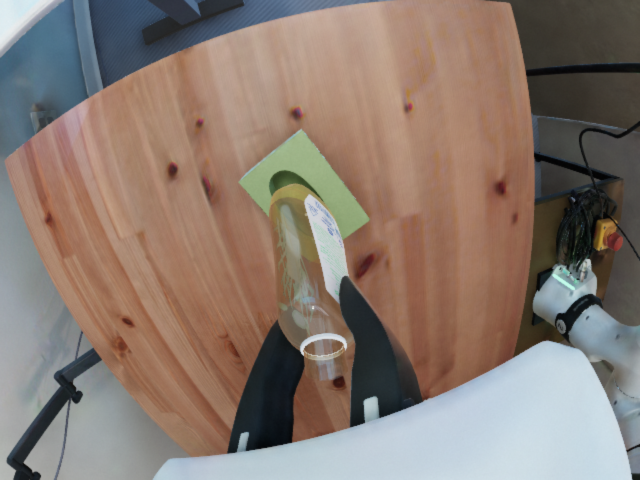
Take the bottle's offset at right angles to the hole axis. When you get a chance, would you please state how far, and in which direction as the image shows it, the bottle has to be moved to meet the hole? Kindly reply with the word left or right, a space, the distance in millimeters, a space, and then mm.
left 3.8 mm
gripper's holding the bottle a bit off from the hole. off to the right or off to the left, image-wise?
to the right
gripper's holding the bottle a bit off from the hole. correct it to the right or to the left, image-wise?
to the left
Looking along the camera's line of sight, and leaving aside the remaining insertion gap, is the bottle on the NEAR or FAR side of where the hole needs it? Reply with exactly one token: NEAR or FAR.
NEAR
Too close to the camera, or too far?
Too close.
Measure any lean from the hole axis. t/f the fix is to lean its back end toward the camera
true
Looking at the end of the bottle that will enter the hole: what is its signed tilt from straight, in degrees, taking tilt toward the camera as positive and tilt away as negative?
16°
